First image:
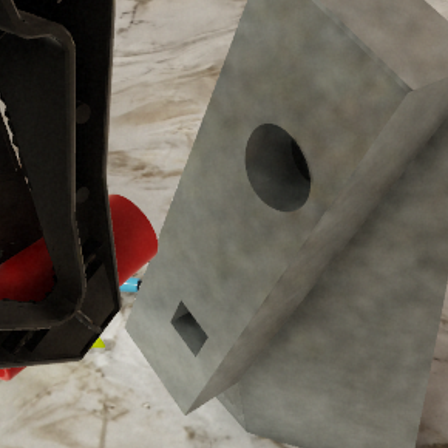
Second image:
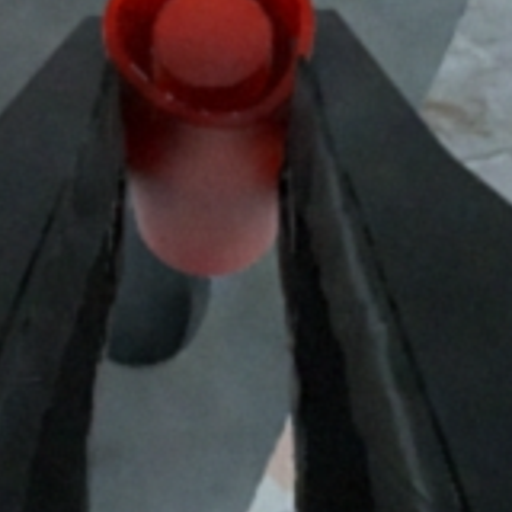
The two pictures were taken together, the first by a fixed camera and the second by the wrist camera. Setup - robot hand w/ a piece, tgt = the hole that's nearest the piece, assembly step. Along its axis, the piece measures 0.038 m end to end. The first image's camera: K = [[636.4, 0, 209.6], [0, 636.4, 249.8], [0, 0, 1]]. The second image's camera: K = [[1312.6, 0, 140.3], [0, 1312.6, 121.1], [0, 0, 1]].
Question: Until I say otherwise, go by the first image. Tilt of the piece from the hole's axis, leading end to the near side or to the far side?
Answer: Far side
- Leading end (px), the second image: (208,207)
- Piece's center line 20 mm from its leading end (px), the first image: (54,284)
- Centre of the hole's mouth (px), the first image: (275,169)
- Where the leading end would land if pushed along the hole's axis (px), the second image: (157,274)
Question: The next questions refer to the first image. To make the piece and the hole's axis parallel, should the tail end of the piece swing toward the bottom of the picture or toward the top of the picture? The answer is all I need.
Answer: Up
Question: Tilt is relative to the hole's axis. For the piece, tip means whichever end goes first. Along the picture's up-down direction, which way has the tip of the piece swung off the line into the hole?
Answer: Upward
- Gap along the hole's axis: 38.2 mm
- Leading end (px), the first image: (130,226)
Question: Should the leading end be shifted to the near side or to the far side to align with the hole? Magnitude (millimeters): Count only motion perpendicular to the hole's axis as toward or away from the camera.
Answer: Near side, 3.5 mm
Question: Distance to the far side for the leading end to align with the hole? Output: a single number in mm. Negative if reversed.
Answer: -3.5
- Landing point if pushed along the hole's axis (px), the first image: (265,170)
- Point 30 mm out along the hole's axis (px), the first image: (171,213)
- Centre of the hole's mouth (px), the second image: (133,285)
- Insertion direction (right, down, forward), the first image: [0.76, -0.36, 0.54]
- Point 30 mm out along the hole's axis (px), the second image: (167,237)
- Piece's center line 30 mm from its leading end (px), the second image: (211,72)
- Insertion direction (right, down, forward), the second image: [-0.13, 0.30, 0.95]
